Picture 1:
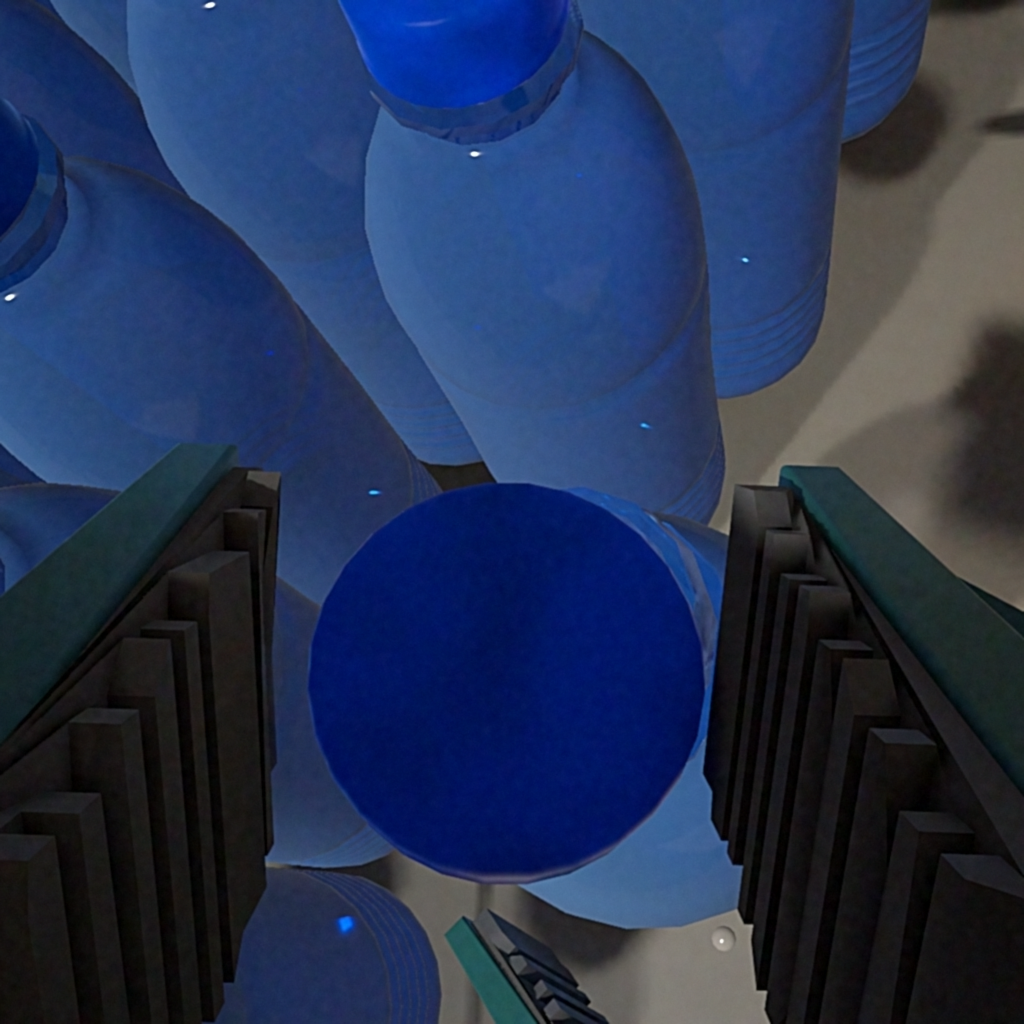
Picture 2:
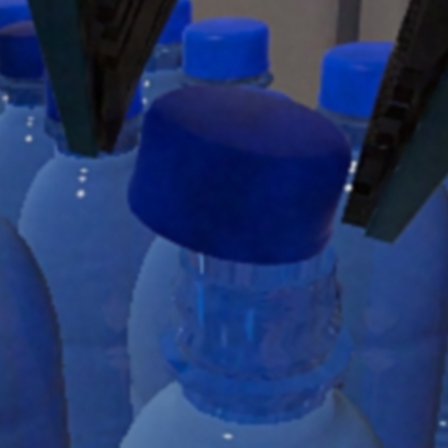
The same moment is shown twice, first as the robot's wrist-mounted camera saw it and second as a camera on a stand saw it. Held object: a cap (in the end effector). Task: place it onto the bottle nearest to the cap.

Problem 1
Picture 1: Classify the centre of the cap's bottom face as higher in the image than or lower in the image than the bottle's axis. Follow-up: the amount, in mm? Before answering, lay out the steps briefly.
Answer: Bottom at [505, 695], bottle at [563, 608]
Gap along the axis ≈ 11.3 mm
Pushed straight on, it lands at [531, 717]
Its miss has a component of 107.5 px toward the bottom of the picture
Scale that way ≈ 10.76 px/mm
Offset = 107.5 / 10.76 = 10.0 mm
Final answer: lower, 10.0 mm

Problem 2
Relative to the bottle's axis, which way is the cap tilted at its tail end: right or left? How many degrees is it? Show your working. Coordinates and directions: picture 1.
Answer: Bottom at [505, 695]
10 mm back along its center line: [506, 673]
If it were straight, that would be at [475, 672]
The difference has a component of 29.9 px right
At about 13.42 px/mm, that's 29.9 / 13.42 = 2.2 mm
Its tail end leans asin(2.2 / 10) = 13° that way, so its bottom points left
Final answer: right, 13°
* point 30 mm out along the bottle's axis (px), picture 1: [490, 500]
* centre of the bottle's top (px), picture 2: [256, 254]
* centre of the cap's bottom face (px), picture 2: [227, 211]
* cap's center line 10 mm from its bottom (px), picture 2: [244, 146]
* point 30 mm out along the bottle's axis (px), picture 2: [260, 62]
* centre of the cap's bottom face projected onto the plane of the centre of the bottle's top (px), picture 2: [227, 282]
